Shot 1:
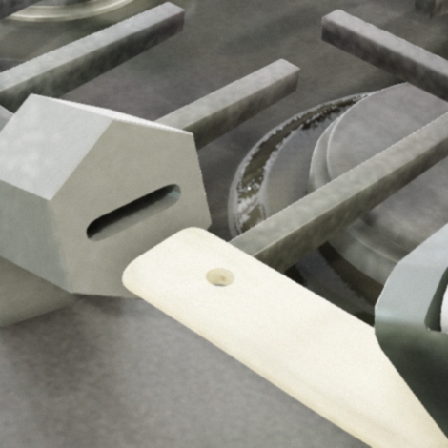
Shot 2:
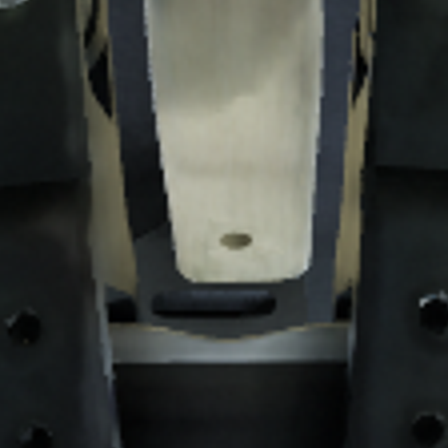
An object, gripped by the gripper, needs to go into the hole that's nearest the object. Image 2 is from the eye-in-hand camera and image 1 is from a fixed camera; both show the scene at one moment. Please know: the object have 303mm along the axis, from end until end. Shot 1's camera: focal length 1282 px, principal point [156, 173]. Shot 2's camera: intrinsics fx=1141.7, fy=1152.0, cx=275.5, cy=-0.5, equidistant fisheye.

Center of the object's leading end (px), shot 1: [156, 253]
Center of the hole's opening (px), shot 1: [134, 212]
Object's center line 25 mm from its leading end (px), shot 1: [242, 303]
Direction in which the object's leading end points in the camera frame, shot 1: [-0.73, -0.40, 0.55]
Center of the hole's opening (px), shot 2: [213, 304]
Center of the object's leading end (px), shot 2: [244, 271]
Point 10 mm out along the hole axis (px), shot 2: [220, 298]
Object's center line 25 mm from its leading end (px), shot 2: [241, 210]
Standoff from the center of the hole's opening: 13.5 mm
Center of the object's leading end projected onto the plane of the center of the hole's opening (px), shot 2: [233, 281]
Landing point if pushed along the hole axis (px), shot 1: [124, 238]
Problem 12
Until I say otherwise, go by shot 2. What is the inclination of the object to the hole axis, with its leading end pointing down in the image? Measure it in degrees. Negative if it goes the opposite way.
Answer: 18
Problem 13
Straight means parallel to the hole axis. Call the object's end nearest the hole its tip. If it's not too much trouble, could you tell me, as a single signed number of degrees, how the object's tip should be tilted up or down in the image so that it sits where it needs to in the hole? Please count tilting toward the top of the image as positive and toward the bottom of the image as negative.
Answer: +18°
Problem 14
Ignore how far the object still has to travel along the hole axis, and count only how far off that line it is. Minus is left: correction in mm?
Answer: -4.2 mm
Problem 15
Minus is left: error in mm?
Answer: 4.2 mm
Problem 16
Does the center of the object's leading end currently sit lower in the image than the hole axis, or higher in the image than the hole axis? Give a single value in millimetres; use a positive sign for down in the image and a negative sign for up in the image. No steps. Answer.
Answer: -5.2
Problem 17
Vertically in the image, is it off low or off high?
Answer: High
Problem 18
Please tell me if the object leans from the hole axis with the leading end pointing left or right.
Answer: Right
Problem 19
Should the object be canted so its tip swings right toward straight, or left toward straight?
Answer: Left
